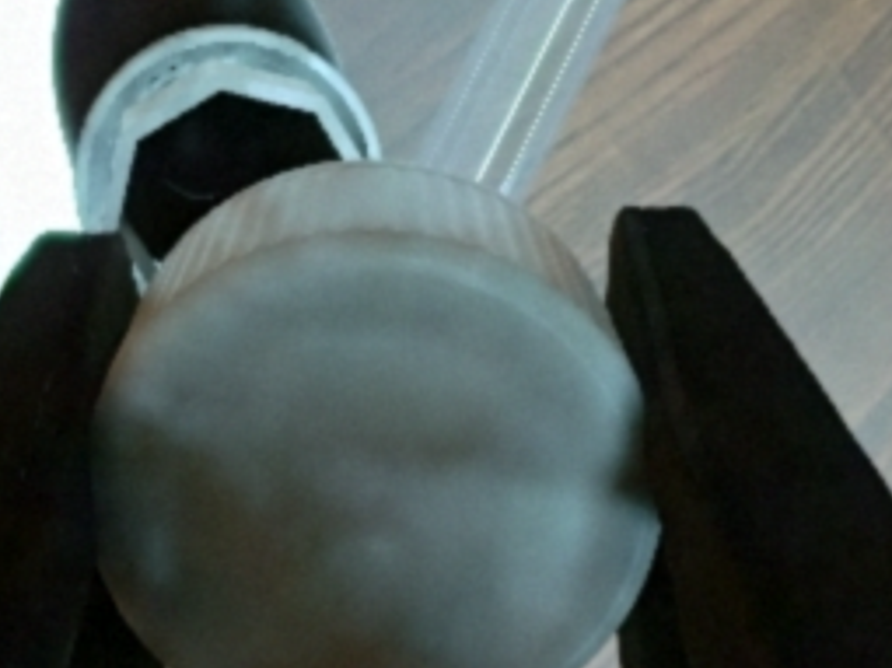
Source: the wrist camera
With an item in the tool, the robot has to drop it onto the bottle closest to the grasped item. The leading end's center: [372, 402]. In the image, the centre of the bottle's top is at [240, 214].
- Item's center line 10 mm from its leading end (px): [372, 473]
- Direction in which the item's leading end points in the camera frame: [-0.10, -0.12, 0.99]
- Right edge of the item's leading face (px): [621, 395]
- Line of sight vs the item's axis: 22 degrees
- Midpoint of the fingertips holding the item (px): [365, 313]
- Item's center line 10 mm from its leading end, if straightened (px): [406, 466]

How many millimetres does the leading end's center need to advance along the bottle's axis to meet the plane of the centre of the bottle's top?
Can't tell exactly when looking along the axis: roughly 33 to 45 mm. A side view would help.

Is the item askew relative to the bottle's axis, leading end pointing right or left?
Right

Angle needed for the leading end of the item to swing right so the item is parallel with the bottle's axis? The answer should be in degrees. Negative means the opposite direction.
-10
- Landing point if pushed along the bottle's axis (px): [298, 254]

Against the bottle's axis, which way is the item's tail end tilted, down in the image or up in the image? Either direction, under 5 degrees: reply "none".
none

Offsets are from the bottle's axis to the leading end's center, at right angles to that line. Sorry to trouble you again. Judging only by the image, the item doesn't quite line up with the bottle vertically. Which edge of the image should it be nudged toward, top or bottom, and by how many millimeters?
Top, 3.8 mm

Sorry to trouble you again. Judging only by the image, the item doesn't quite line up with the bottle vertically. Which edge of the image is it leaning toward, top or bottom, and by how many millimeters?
Bottom, 3.8 mm
